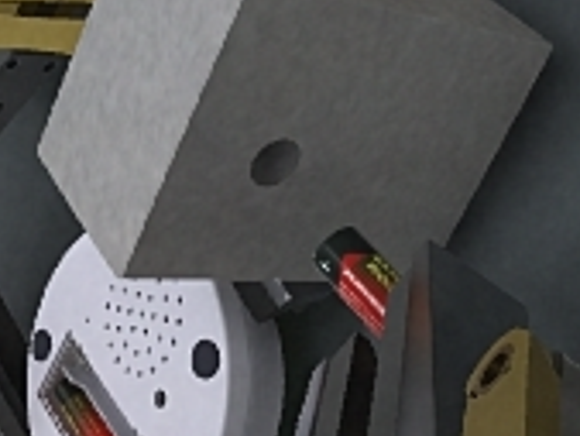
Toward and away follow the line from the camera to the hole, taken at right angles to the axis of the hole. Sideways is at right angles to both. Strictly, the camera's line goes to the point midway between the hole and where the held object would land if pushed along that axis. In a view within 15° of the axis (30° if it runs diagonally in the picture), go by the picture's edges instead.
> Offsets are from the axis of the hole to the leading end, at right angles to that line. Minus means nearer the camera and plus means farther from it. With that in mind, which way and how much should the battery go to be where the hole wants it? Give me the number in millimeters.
-3.8 mm
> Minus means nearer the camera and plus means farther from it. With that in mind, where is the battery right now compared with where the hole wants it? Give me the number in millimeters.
+3.8 mm
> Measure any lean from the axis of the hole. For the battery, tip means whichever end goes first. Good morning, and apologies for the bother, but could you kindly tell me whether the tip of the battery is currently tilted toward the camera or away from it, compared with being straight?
Toward
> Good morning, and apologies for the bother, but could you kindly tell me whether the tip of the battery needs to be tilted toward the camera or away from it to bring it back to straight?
Away
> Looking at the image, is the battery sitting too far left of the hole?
Yes
